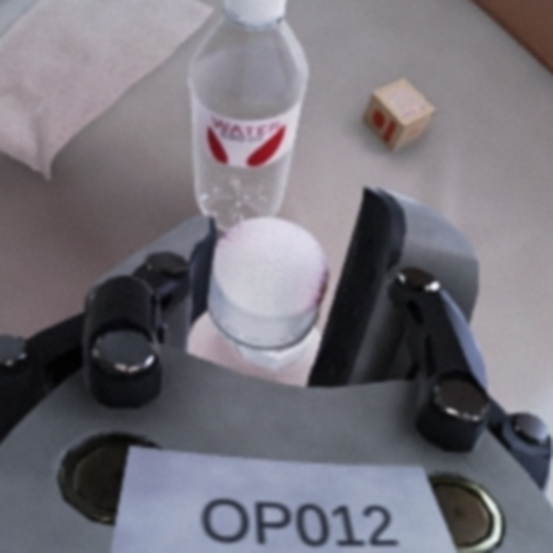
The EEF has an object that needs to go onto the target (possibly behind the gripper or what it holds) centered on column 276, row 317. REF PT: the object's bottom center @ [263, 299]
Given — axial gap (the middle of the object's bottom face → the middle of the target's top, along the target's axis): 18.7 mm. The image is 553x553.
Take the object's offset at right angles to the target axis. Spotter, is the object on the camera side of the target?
Yes

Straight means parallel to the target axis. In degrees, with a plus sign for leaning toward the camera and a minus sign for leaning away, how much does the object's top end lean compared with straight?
-8°

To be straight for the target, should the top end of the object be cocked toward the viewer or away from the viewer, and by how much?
Toward the viewer, 8°
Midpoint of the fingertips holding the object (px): [272, 250]
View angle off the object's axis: 29°
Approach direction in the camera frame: [-0.10, 0.34, 0.94]
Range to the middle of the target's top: 17.4 cm
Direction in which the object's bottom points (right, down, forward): [-0.13, 0.46, 0.88]
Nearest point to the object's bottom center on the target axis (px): [284, 296]
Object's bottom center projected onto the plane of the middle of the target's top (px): [257, 319]
